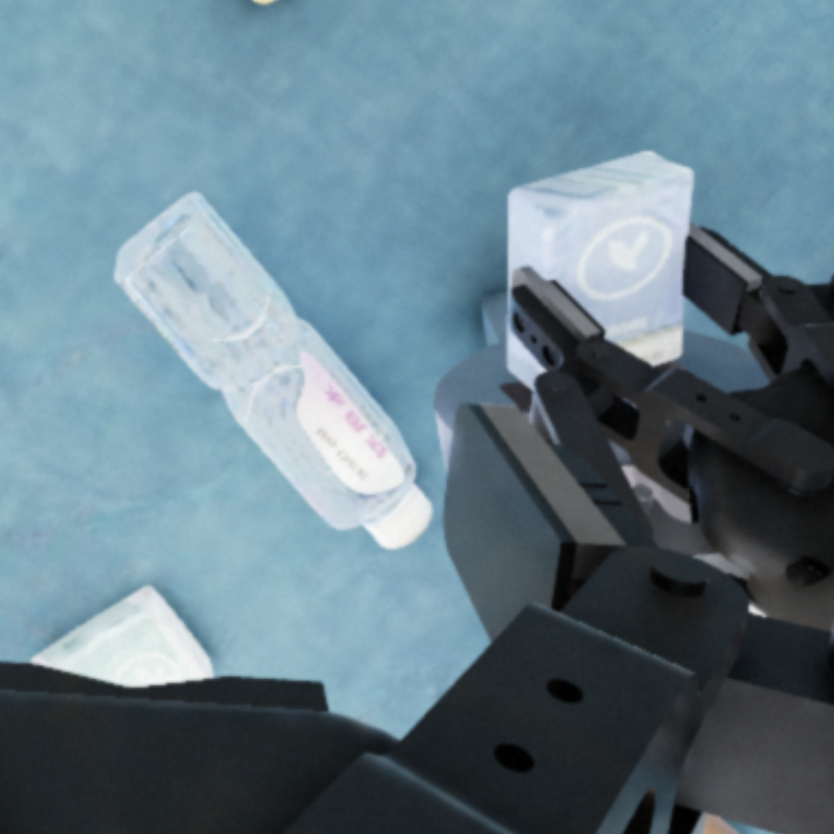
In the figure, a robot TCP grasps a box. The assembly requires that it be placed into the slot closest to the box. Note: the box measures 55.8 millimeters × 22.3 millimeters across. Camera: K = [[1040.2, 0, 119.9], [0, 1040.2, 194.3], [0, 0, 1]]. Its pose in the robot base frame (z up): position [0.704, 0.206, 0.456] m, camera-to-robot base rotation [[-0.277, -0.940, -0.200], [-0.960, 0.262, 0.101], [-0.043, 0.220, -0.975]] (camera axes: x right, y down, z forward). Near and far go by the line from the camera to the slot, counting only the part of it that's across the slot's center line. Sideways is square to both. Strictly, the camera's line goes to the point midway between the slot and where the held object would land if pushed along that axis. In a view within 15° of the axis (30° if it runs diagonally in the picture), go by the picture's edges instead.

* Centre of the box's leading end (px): (594, 366)
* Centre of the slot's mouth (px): (596, 385)
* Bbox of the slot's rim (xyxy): [499, 357, 697, 413]
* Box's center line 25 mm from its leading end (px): (595, 308)
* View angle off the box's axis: 51.5°
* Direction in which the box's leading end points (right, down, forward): [0.19, 0.87, 0.46]
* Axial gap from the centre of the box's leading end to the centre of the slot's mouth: 7.3 mm
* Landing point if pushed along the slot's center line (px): (597, 385)
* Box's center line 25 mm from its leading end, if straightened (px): (585, 300)
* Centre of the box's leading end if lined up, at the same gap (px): (593, 366)
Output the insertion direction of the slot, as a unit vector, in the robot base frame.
[-1.00, 0.06, 0.00]
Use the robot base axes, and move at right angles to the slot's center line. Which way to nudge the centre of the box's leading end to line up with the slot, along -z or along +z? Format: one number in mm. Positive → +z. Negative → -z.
-0.4
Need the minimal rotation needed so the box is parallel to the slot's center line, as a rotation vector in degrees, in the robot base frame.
[1, 15, 2]
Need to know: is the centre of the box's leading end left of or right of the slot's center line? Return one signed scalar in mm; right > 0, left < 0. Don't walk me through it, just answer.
0.2
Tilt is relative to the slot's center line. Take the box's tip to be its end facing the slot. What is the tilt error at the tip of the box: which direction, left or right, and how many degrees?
Left, 6.5°
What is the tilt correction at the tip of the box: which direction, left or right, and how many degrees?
Right, 6.5°
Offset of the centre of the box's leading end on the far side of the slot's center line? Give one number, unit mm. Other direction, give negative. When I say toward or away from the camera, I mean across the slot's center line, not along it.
-0.4
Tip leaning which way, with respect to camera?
Away from the camera.
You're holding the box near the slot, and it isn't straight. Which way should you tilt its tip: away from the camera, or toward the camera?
toward
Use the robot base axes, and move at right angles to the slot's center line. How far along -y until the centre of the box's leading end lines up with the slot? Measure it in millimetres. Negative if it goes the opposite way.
0.0
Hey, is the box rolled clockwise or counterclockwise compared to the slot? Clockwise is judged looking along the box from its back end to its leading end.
Counterclockwise
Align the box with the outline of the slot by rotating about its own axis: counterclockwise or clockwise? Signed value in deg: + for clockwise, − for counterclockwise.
13.7
